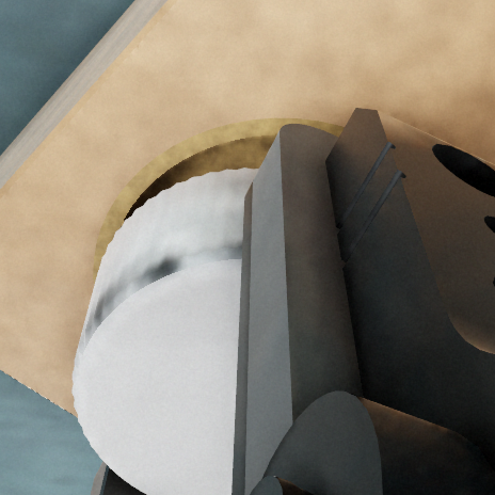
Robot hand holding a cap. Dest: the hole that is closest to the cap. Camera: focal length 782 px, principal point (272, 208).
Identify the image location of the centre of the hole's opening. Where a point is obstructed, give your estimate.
(279, 288)
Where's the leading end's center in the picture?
(250, 296)
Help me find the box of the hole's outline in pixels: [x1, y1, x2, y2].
[110, 135, 447, 412]
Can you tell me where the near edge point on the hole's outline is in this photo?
(281, 134)
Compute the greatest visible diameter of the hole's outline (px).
339
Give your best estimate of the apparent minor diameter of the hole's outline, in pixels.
276
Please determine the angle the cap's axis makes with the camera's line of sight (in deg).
37
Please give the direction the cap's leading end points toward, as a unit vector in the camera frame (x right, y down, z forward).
[-0.04, -0.51, 0.86]
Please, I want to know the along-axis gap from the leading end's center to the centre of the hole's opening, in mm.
4.2
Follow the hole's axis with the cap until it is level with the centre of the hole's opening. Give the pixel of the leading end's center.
(251, 273)
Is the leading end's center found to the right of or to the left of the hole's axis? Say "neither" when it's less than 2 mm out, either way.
Left
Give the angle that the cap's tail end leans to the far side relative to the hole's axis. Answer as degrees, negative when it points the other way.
0
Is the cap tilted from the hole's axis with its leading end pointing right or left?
Left
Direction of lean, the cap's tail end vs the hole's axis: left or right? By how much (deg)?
2° right
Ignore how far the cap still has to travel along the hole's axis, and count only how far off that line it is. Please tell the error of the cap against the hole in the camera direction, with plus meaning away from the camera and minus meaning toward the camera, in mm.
-2.1 mm
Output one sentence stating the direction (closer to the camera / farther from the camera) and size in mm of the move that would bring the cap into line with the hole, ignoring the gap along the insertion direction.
Move it 2.1 mm farther from the camera.
